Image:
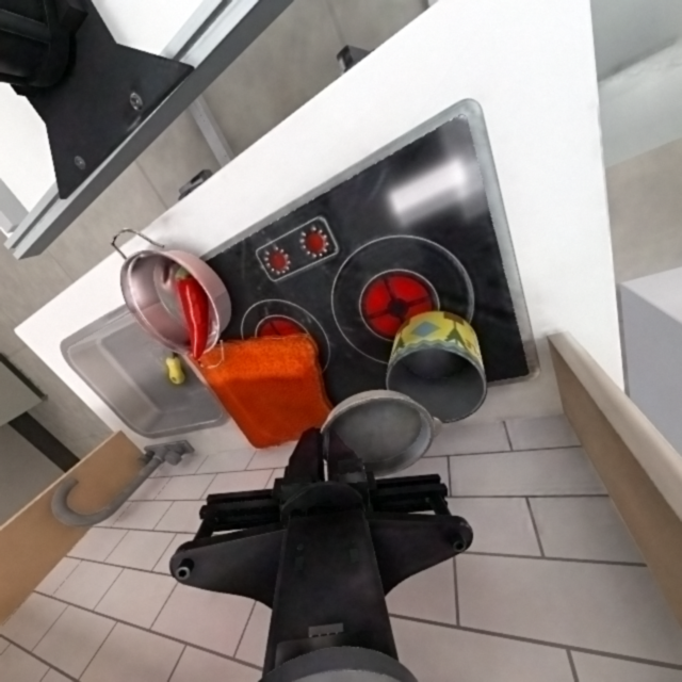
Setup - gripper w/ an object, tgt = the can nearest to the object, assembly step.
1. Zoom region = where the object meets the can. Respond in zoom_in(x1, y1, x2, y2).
zoom_in(230, 260, 570, 600)
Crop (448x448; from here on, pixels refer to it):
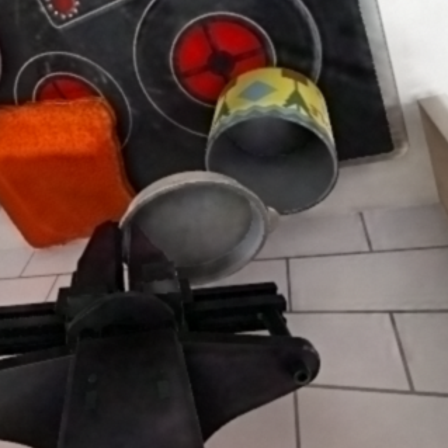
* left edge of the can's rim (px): (207, 158)
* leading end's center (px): (189, 221)
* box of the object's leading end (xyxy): [124, 170, 254, 264]
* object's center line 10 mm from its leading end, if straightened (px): (185, 239)
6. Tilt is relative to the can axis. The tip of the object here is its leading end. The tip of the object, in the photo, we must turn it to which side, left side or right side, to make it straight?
right
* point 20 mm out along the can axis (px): (267, 196)
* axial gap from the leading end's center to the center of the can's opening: 37 mm
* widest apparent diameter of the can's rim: 126 px
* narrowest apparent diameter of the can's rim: 94 px
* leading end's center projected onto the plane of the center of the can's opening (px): (202, 168)
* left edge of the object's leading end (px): (124, 226)
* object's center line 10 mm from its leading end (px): (193, 239)
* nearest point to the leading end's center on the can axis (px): (266, 225)
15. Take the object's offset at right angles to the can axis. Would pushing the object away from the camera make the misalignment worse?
Yes
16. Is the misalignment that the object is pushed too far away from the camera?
Yes
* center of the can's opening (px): (267, 168)
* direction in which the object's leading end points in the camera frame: [-0.08, -0.51, 0.86]
